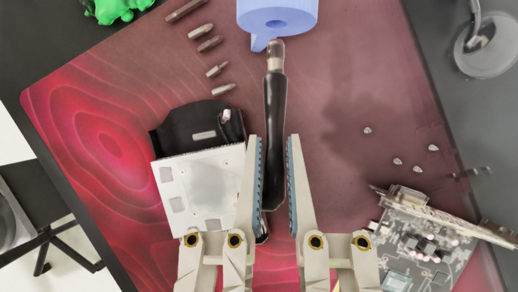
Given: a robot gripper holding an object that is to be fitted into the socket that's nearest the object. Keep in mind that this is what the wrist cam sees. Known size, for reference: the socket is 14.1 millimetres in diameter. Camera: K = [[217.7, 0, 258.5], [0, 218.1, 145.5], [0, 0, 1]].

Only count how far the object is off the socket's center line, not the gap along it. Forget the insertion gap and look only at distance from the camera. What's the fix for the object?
Move it away from the camera.
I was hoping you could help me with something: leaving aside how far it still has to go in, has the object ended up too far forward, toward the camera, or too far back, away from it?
forward
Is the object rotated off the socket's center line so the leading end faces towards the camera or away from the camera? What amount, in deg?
away, 10°
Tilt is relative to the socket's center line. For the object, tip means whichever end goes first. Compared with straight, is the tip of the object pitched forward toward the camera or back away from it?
The tip is pitched back away from the camera.
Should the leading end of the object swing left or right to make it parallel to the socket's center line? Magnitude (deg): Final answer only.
right, 1°
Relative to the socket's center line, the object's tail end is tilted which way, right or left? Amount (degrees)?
right, 1°
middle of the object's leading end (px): (275, 41)
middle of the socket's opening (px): (276, 24)
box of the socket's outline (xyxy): [265, 20, 287, 28]
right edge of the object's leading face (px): (284, 41)
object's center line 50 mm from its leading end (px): (274, 119)
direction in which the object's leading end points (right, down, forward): [0.02, -1.00, -0.01]
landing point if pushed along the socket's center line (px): (276, 22)
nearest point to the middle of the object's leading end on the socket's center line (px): (275, 43)
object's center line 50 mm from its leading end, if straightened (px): (273, 120)
